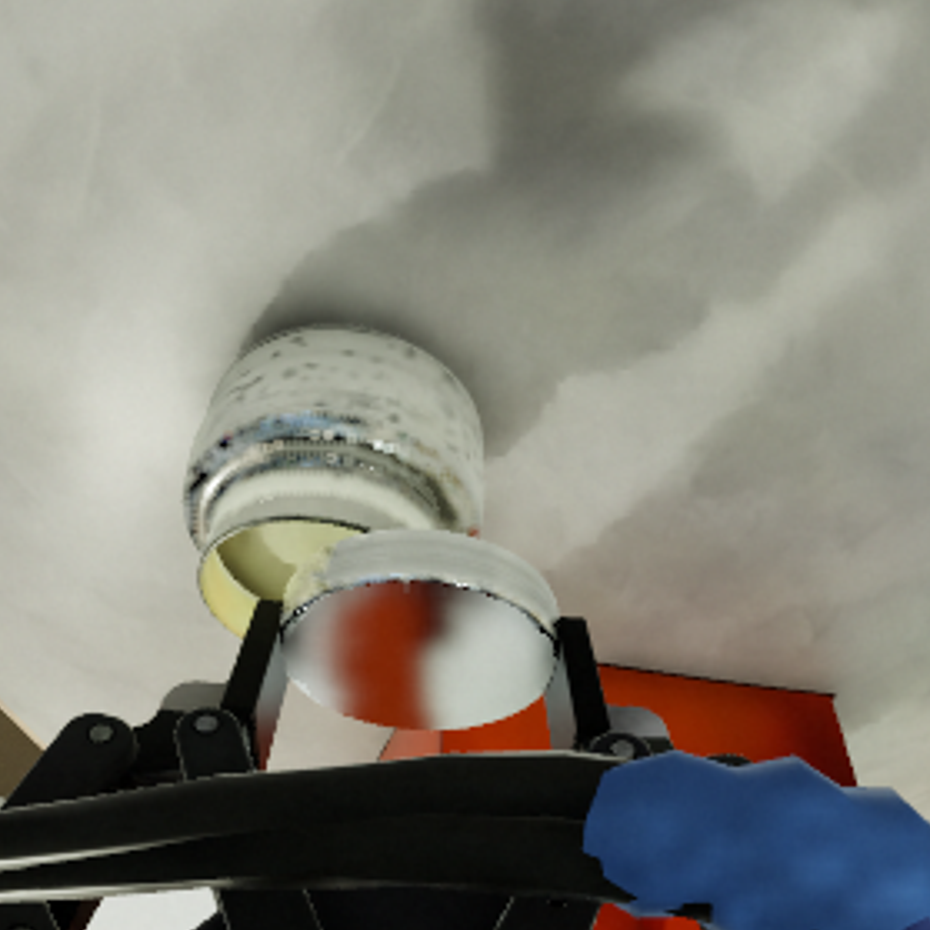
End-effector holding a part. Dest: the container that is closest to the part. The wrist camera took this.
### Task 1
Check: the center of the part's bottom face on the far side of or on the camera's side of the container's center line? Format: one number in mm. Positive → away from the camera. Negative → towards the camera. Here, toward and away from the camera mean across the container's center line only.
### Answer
-4.3
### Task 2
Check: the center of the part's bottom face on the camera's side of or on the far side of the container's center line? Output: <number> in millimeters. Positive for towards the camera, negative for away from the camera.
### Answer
4.3
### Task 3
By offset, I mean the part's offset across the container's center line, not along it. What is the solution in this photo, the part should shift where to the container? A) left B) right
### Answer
A
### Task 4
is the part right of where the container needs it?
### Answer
yes
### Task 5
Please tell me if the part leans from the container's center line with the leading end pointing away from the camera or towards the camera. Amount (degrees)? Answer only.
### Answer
0°
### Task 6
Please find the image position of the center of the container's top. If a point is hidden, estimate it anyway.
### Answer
[317, 602]
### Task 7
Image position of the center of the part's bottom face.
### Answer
[420, 619]
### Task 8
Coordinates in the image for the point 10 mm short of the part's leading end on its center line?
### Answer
[418, 655]
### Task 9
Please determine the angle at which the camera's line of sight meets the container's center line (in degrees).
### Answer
54
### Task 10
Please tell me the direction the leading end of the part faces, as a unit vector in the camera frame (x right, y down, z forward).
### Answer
[0.03, -0.69, 0.72]
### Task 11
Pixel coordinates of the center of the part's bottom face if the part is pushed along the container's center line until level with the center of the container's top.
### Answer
[421, 602]
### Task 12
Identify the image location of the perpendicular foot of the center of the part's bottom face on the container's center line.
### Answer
[314, 618]
